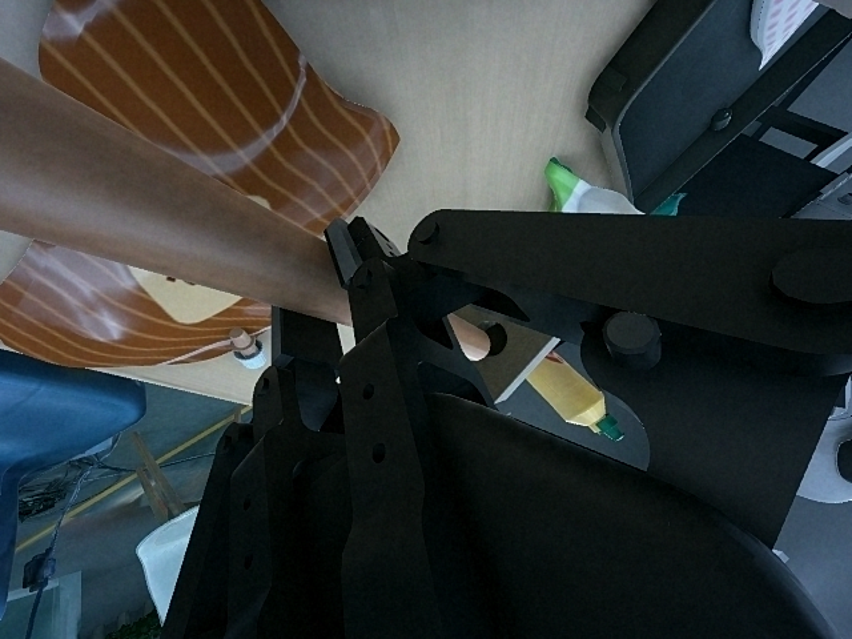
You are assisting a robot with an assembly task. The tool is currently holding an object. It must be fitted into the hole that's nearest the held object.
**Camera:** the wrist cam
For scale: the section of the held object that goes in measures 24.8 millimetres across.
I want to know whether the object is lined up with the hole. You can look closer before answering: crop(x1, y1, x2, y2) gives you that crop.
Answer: crop(400, 290, 540, 430)
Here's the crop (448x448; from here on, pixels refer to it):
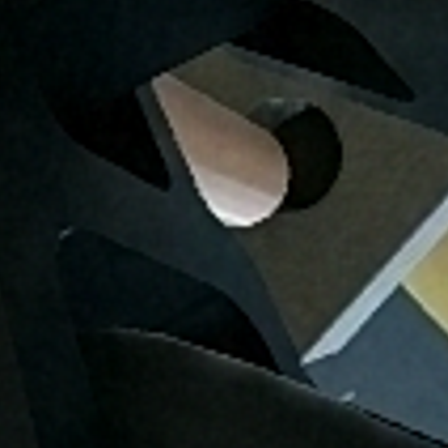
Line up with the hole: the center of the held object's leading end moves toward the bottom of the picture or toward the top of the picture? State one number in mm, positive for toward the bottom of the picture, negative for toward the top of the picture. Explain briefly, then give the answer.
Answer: Leading end at [241, 175], hole at [285, 154]
Gap along the axis ≈ 23.6 mm
Pushed straight in, it lands at [274, 180]
Its miss has a component of 27.8 px toward the bottom of the picture
Scale that way ≈ 3.81 px/mm
Offset = 27.8 / 3.81 = 7.3 mm
Answer: -7.3
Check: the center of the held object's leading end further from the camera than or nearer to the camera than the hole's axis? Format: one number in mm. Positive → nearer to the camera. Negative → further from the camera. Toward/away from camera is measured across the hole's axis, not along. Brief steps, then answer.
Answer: Leading end at [241, 175], hole at [285, 154]
Gap along the axis ≈ 23.6 mm
Pushed straight in, it lands at [274, 180]
Its miss has a component of 6.1 px further from the camera
Scale that way ≈ 3.66 px/mm
Offset = 6.1 / 3.66 = 1.7 mm
Answer: -1.7
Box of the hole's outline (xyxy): [231, 97, 342, 212]
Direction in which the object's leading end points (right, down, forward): [0.51, 0.23, 0.83]
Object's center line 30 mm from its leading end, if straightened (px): [189, 167]
